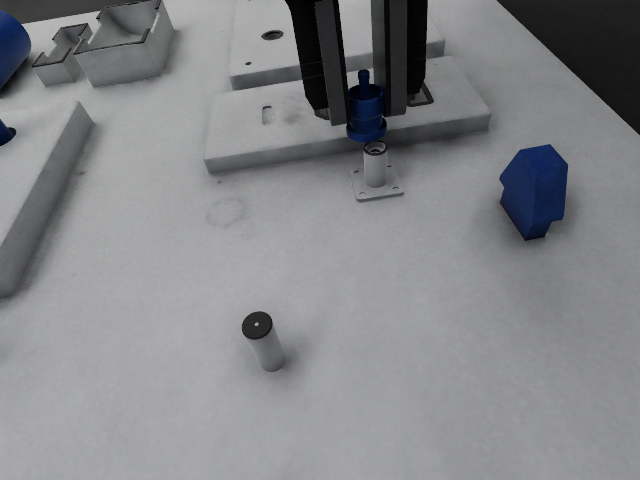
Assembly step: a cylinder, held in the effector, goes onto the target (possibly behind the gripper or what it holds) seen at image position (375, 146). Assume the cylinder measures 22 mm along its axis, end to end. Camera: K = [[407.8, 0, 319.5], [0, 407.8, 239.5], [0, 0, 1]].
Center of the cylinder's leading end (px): [366, 132]
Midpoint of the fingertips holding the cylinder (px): [362, 91]
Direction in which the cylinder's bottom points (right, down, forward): [0.12, 0.69, 0.71]
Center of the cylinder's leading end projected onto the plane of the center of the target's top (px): [366, 134]
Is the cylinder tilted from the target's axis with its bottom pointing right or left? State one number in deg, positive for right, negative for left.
1
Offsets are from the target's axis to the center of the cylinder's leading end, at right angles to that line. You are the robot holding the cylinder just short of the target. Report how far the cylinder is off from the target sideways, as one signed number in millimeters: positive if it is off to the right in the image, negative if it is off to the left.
-3 mm
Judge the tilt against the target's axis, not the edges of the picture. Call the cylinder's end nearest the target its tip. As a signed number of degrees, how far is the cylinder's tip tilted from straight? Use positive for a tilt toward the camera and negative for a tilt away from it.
+4°
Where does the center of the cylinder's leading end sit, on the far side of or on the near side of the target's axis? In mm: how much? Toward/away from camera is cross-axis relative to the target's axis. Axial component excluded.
7 mm to the far side
